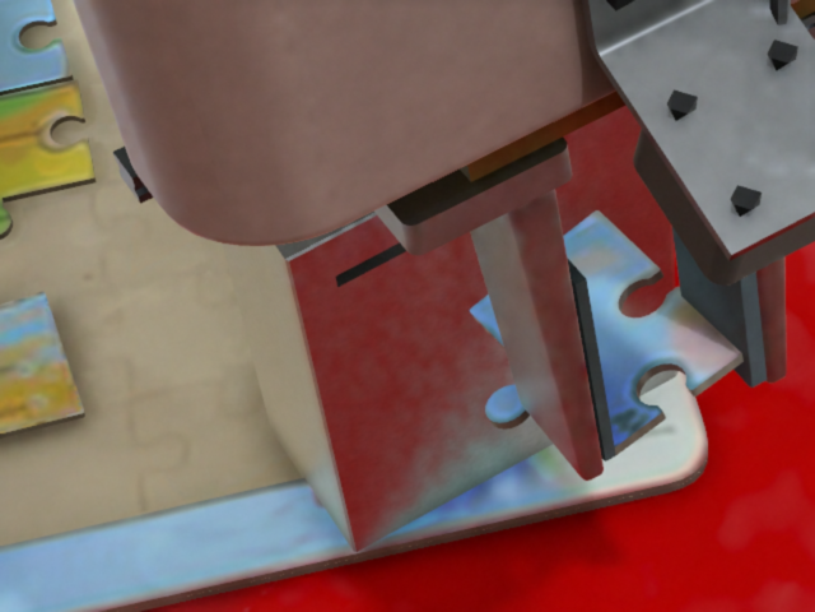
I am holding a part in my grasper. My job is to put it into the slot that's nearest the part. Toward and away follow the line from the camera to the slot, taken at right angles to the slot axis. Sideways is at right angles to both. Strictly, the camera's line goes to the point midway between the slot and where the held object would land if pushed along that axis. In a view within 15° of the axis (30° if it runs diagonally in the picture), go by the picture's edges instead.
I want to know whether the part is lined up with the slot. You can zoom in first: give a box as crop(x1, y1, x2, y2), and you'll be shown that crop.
crop(240, 110, 730, 600)
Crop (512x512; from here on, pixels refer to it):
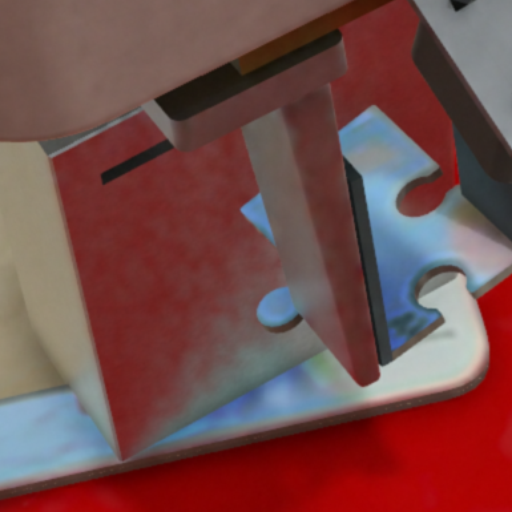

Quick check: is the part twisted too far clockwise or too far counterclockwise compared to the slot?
counterclockwise

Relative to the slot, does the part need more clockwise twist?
Yes.

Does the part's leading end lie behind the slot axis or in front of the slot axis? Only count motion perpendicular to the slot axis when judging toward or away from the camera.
Behind

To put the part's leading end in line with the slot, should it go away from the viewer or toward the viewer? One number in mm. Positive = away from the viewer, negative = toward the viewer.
-9

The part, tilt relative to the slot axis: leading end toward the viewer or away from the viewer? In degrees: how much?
Away, 16°

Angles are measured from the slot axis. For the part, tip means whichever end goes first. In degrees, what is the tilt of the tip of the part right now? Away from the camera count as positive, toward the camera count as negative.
+16°

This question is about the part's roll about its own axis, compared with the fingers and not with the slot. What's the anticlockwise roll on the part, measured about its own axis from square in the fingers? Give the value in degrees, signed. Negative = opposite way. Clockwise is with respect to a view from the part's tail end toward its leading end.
+13

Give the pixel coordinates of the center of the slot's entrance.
(181, 137)

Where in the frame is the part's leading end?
(307, 156)

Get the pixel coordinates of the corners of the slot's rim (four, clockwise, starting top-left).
(100, 173), (258, 90), (260, 102), (102, 185)

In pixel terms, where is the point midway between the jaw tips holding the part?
(431, 288)

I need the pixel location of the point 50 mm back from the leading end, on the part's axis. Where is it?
(454, 310)

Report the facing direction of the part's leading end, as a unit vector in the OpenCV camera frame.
[-0.43, -0.50, 0.75]

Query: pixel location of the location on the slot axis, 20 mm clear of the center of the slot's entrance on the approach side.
(240, 217)

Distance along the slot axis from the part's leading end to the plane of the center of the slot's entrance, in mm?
13 mm

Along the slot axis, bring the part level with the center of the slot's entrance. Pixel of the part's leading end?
(268, 105)

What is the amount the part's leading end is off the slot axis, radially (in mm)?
18 mm
